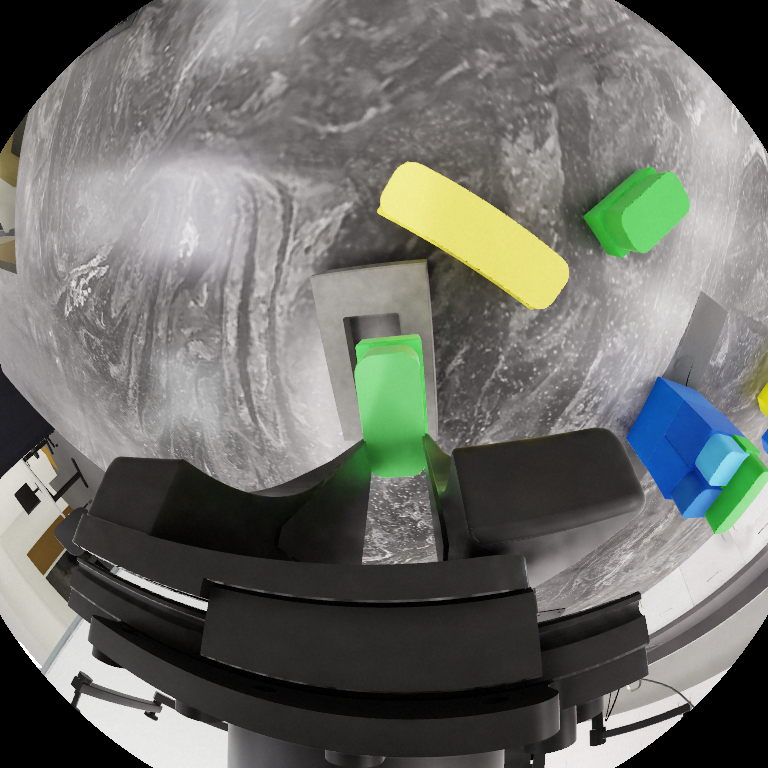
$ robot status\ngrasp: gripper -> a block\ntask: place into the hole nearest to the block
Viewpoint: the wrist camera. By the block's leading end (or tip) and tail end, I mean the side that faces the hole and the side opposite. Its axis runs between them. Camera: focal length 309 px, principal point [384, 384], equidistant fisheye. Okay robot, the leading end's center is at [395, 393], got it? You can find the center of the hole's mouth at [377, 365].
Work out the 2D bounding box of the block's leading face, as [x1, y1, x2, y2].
[360, 333, 427, 445]
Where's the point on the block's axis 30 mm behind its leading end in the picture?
[393, 413]
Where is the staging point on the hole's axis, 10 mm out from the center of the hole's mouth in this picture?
[374, 372]
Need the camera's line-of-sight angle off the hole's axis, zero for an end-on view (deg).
26.8°
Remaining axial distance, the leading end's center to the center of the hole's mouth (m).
0.024 m
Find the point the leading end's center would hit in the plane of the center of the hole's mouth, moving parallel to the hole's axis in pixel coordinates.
[400, 374]
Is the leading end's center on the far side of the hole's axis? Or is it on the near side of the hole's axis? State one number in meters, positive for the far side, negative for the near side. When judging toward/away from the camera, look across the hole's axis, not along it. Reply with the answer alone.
0.000
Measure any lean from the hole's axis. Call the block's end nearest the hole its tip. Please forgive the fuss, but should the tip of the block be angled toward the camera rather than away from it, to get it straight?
Yes
